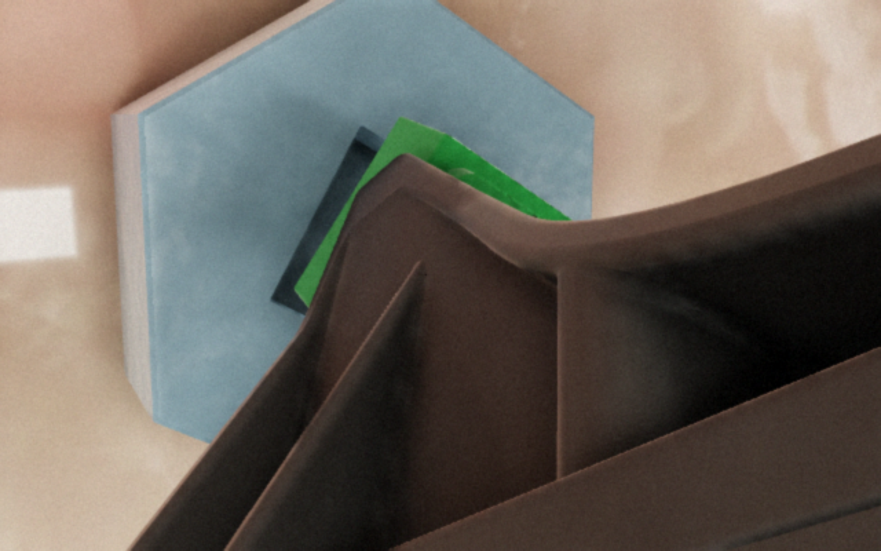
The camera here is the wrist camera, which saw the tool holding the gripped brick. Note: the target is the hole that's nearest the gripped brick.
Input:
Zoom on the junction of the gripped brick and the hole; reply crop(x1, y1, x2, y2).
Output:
crop(140, 20, 590, 470)
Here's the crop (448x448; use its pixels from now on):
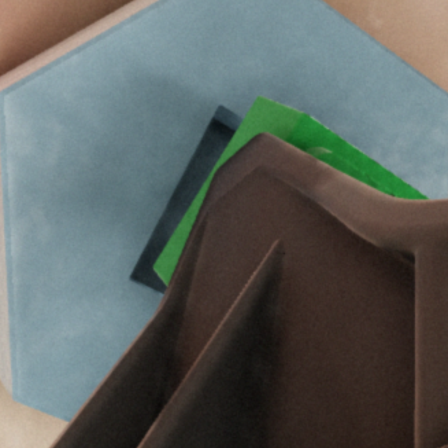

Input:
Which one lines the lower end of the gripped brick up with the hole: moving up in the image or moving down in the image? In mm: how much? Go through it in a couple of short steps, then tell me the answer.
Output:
Leading end at (283, 228), hole at (253, 234)
Gap along the axis ≈ 10.0 mm
Pushed straight in, it lands at (258, 221)
Its miss has a component of 14.2 px up in the image
Scale that way ≈ 5.78 px/mm
Offset = 14.2 / 5.78 = 2.5 mm
Final answer: 2.5 mm down

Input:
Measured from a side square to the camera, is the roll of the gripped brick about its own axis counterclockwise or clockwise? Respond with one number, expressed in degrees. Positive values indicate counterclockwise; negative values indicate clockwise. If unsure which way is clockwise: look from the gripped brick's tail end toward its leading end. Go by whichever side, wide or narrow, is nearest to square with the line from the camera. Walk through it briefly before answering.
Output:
Across its leading end, its midline runs from (232, 310) to (334, 146)
Square to the camera, that would run from (226, 307) to (339, 149)
So it's rolled about 4° counterclockwise
Final answer: +4

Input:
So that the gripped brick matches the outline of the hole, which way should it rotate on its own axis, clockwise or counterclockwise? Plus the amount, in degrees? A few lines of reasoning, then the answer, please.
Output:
Across its leading end, its midline runs from (232, 310) to (334, 146)
Matched to the hole, that would run from (233, 311) to (332, 144)
So it's rolled about 1° clockwise
Final answer: 1 deg counterclockwise

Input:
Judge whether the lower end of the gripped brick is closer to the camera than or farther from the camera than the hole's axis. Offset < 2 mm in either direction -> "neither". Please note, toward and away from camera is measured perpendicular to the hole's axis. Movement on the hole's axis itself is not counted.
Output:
neither

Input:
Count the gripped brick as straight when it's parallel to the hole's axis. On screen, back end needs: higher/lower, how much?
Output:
Higher, 9°

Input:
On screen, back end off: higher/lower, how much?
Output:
Lower, 9°
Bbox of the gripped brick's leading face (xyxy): [151, 94, 403, 349]
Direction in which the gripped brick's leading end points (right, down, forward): [-0.37, -0.28, 0.88]
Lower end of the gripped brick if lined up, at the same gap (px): (277, 242)
